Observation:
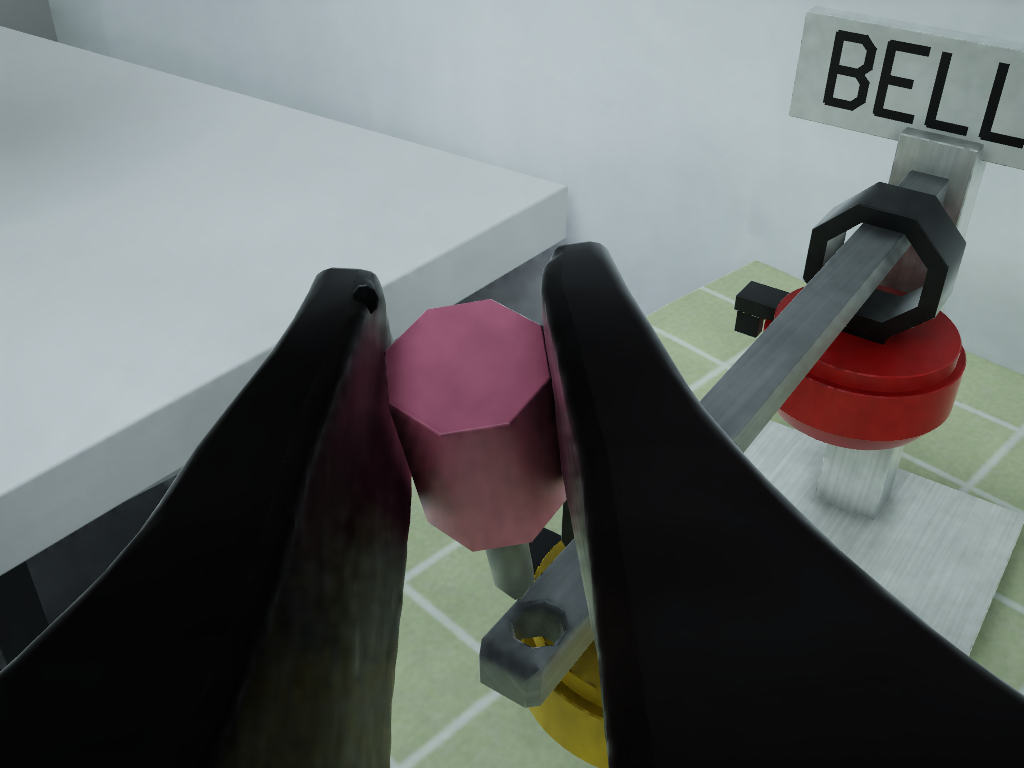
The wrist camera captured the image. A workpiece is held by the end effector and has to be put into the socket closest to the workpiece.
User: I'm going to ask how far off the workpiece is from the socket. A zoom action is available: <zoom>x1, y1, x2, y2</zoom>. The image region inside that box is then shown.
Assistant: <zoom>350, 320, 680, 650</zoom>
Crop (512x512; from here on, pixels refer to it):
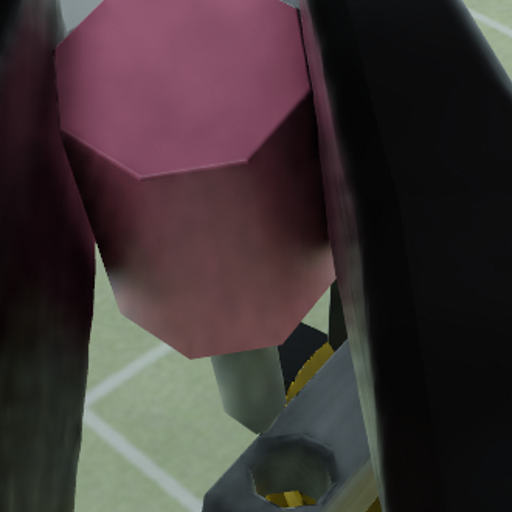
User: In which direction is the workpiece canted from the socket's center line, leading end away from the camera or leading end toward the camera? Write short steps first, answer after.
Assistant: If it were straight, the workpiece would be seen about 43° from end-on
It's seen about 26° from end-on
Its top leans 43 - 26 = 17° toward the camera, so its leading end points away from the camera
Answer: Away
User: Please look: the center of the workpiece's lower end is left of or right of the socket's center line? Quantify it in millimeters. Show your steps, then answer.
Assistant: Leading end at [260, 422], socket at [291, 470]
Gap along the axis ≈ 2.2 mm
Pushed straight in, it lands at [259, 441]
Its miss has a component of 32.4 px left
Scale that way ≈ 12.15 px/mm
Offset = 32.4 / 12.15 = 2.7 mm
Answer: Left, 2.7 mm
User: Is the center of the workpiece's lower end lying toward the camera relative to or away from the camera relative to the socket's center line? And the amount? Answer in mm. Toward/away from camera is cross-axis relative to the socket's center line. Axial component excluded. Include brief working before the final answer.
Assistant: Leading end at [260, 422], socket at [291, 470]
Gap along the axis ≈ 2.2 mm
Pushed straight in, it lands at [259, 441]
Its miss has a component of 28.2 px away from the camera
Scale that way ≈ 9.19 px/mm
Offset = 28.2 / 9.19 = 3.1 mm
Answer: Away, 3.1 mm
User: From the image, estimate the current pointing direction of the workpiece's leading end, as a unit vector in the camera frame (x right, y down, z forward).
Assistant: [0.10, 0.60, 0.80]
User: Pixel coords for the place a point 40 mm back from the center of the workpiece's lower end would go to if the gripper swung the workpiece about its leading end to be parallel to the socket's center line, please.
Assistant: [268, 12]
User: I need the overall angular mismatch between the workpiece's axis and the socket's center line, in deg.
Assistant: 19°
